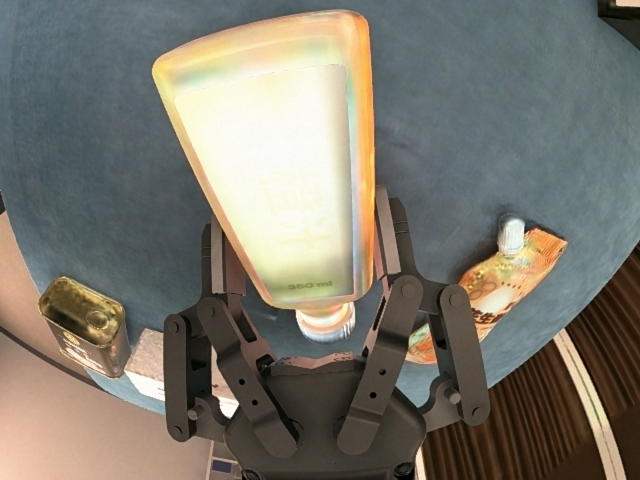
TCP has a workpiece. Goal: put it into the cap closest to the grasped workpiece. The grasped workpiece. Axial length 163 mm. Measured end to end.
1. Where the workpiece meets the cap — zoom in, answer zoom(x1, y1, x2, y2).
zoom(180, 90, 470, 380)
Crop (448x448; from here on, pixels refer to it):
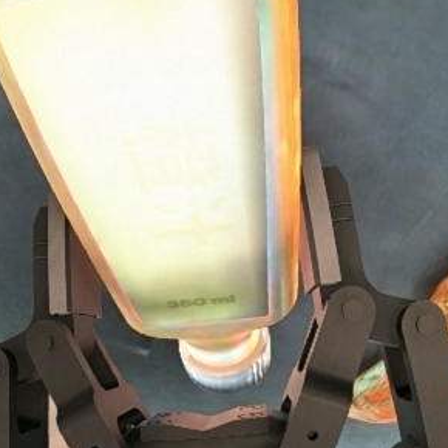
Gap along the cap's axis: 4 mm
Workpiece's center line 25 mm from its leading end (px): (213, 302)
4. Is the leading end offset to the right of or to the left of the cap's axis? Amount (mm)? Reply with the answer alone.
0 mm
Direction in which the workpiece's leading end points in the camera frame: [0.13, 0.65, 0.75]
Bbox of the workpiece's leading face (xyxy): [184, 300, 259, 367]
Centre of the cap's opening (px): (223, 338)
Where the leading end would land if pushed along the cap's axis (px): (222, 338)
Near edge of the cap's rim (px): (230, 372)
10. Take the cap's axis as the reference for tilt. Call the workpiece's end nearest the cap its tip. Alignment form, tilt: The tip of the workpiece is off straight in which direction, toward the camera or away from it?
The tip is off straight by 12° away from the camera.
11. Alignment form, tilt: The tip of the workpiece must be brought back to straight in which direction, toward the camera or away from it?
The tip must be brought back 12° toward the camera.
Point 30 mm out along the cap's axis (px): (214, 290)
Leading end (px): (221, 332)
